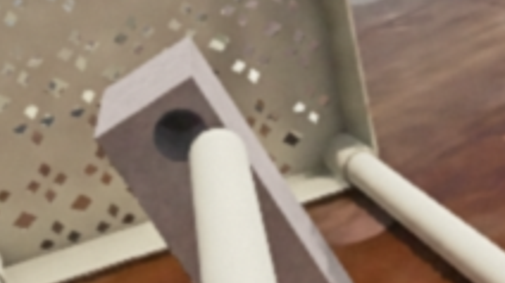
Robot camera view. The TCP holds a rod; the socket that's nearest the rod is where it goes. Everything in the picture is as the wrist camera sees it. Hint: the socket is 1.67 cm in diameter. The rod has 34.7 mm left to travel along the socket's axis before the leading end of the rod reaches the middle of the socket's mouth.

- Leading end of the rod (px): [217, 155]
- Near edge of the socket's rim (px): [178, 108]
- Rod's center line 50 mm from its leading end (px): [233, 251]
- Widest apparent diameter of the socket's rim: 55 px
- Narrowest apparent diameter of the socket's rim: 53 px
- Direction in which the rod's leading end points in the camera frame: [-0.09, -0.16, 0.98]
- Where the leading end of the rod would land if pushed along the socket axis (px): [212, 115]

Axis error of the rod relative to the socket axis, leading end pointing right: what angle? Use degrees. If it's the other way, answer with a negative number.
-1.0

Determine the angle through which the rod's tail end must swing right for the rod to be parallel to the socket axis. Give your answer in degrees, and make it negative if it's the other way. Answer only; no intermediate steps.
-1.0

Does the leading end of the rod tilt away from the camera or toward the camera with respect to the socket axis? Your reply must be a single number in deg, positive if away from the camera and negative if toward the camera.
-5.0

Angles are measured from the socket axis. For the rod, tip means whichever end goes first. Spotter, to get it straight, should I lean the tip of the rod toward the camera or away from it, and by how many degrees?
Away from the camera, 5.0°

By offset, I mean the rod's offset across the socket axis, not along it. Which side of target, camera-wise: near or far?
Near.

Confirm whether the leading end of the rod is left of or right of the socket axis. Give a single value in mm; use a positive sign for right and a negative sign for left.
10.2

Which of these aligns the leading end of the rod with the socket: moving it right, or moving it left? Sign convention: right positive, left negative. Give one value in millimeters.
-10.2
